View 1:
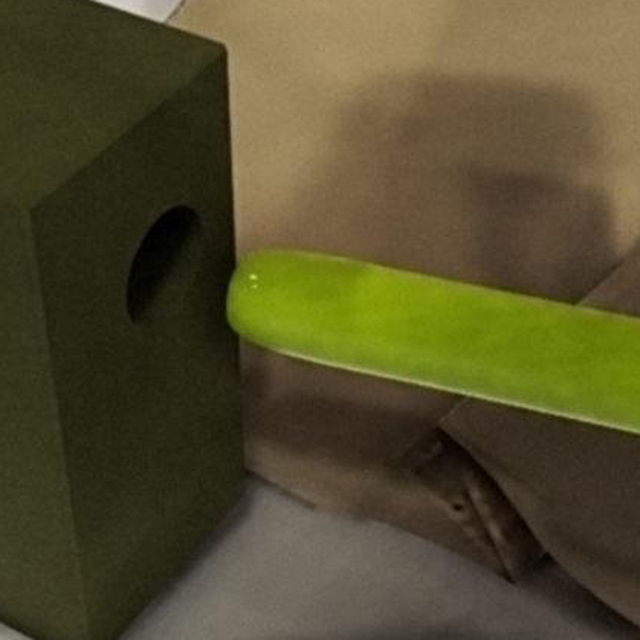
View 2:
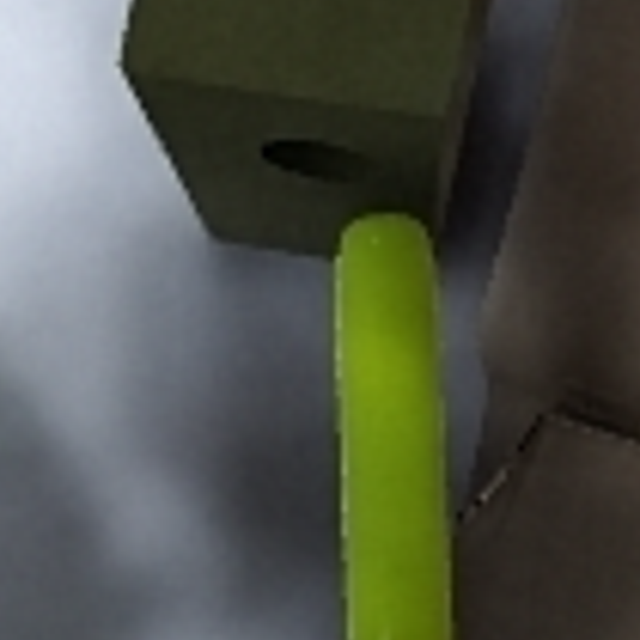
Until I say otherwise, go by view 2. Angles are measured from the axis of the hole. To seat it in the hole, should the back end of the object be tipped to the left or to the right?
left
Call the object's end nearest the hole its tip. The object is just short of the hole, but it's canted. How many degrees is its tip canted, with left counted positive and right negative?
+14.7°
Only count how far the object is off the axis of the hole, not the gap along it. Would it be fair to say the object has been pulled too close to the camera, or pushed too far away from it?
pushed
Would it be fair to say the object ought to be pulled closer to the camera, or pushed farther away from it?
pulled
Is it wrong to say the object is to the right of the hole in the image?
No
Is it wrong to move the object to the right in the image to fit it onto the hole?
Yes
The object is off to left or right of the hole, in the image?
Right
